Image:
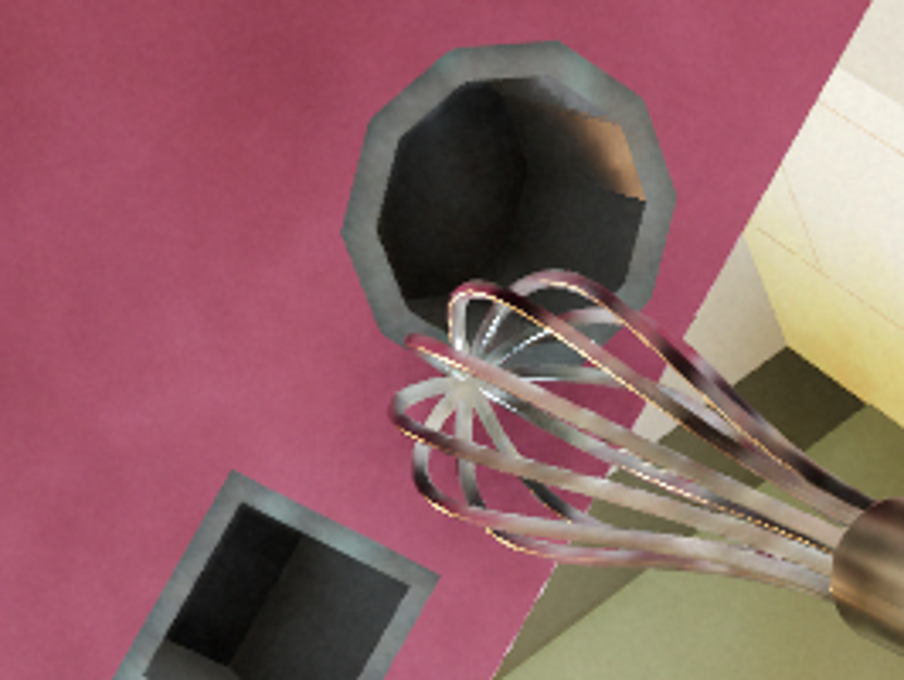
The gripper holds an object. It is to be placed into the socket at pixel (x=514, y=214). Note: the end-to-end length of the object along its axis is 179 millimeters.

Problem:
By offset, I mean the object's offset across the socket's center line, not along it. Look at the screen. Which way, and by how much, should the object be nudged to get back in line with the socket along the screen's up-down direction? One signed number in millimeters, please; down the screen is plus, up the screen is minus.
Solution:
-12.6 mm
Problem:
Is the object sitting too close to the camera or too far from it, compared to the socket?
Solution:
Too close
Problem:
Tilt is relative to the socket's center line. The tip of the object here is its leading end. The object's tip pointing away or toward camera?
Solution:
toward
